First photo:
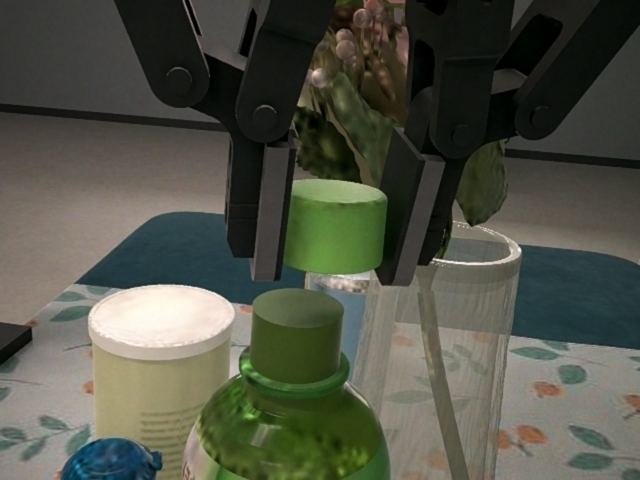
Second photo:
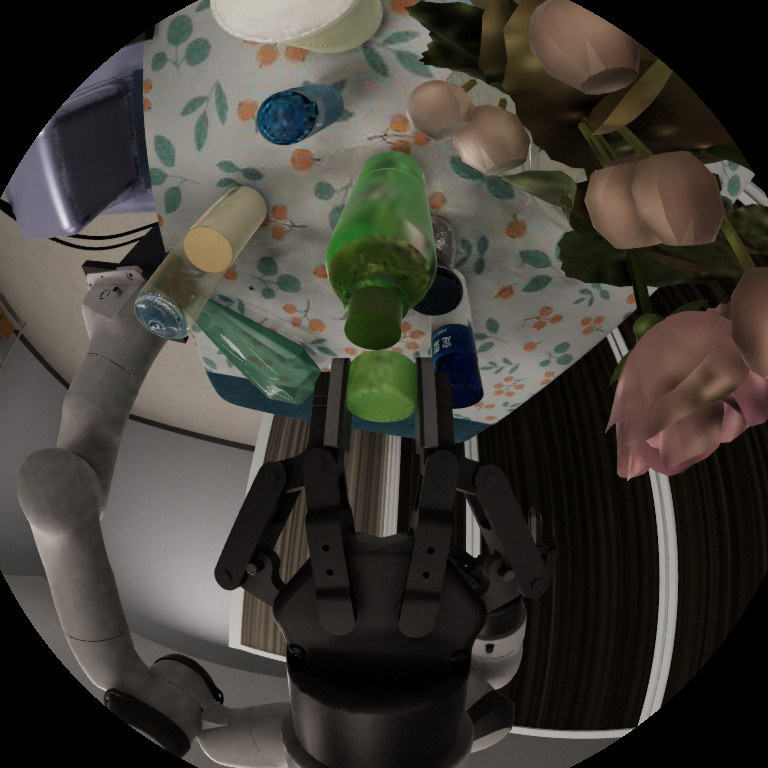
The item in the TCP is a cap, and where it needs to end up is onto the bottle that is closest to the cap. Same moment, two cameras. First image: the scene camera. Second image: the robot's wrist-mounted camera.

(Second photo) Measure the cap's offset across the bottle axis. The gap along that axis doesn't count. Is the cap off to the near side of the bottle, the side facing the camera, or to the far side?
far
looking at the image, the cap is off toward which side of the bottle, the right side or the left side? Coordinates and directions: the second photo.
the right side
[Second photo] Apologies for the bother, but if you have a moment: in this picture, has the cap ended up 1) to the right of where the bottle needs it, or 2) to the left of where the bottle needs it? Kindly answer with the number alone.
1
